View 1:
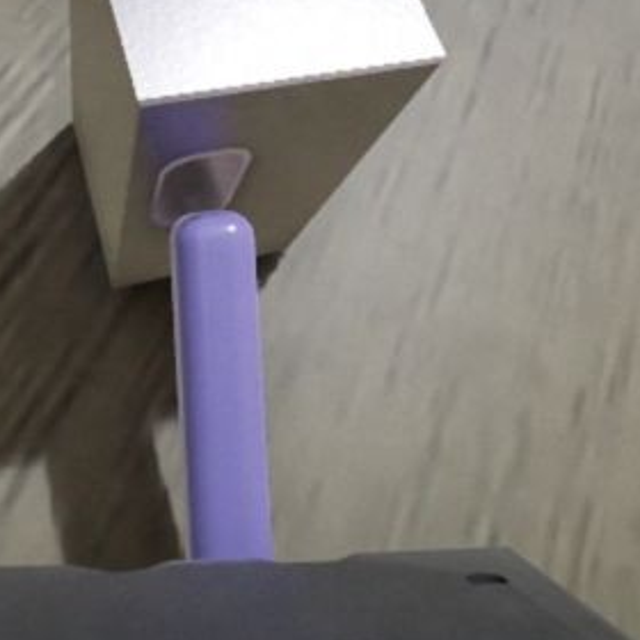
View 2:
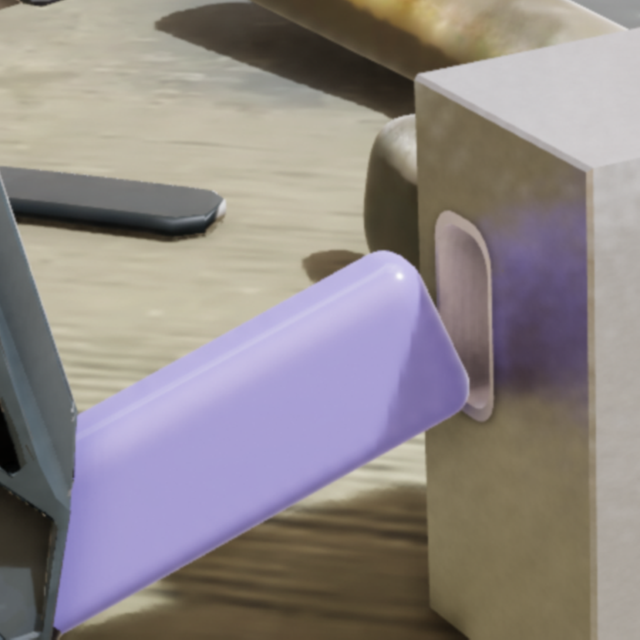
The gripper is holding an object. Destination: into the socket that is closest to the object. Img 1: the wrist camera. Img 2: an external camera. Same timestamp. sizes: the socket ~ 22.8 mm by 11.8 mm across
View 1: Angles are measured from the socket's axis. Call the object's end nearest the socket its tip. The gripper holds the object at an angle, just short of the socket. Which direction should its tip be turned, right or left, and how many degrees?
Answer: Left, 13 degrees
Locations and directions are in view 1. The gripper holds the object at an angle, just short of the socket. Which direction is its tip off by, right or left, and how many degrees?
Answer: Right, 13 degrees
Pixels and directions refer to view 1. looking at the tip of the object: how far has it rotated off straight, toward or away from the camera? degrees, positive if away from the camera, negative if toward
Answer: -19°
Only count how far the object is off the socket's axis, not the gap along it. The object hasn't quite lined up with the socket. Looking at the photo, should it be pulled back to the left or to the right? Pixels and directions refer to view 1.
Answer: It should be pulled back to the left.
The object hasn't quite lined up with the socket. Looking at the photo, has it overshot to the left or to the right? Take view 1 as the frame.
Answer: It has overshot to the right.
